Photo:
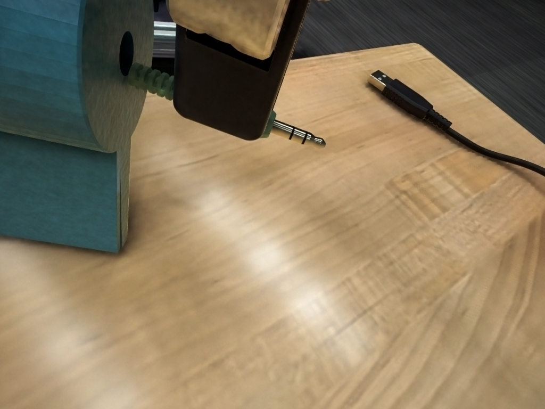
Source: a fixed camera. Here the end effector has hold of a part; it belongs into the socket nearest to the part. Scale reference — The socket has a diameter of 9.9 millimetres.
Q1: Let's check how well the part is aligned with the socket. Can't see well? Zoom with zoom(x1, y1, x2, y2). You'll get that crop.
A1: zoom(70, 0, 220, 150)
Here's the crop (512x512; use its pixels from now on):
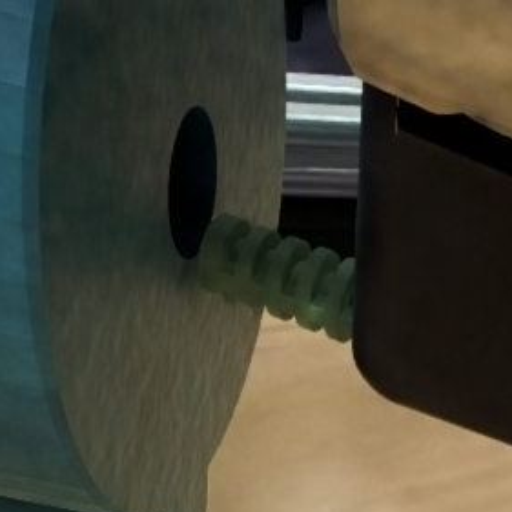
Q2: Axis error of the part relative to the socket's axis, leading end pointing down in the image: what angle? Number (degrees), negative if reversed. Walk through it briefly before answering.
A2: Leading end at (216, 252)
10 mm back along its center line: (350, 302)
If it were straight, that would be at (357, 286)
The difference has a component of 16.3 px down in the image
At about 14.24 px/mm, that's 16.3 / 14.24 = 1.1 mm
Its rear end leans asin(1.1 / 10) = 6° that way, so its leading end points up in the image
=> -6
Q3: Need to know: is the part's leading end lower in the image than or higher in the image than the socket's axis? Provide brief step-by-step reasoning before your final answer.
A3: Leading end at (216, 252), socket at (193, 184)
Gap along the axis ≈ 1.2 mm
Pushed straight in, it lands at (199, 248)
Its miss has a component of 60.9 px down in the image
Scale that way ≈ 15.05 px/mm
Offset = 60.9 / 15.05 = 4.0 mm
=> Lower
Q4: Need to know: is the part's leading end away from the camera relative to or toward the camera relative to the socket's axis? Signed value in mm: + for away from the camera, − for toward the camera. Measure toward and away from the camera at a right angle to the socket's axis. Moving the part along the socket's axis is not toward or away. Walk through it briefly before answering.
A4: Leading end at (216, 252), socket at (193, 184)
Gap along the axis ≈ 1.2 mm
Pushed straight in, it lands at (199, 248)
Its miss has a component of 11.3 px away from the camera
Scale that way ≈ 4.75 px/mm
Offset = 11.3 / 4.75 = 2.4 mm
=> 2.4
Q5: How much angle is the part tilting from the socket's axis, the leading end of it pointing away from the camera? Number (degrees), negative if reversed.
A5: 6
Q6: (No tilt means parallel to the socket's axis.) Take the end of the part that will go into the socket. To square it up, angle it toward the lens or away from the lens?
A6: Toward the lens
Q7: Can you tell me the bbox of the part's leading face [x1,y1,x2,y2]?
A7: [196, 211, 234, 291]
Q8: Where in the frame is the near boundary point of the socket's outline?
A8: (168, 176)
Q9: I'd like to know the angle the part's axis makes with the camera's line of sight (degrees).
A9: 68 deg
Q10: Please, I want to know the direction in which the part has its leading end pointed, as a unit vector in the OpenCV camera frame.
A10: [-0.94, -0.33, -0.09]
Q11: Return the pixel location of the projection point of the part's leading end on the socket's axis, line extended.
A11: (211, 189)
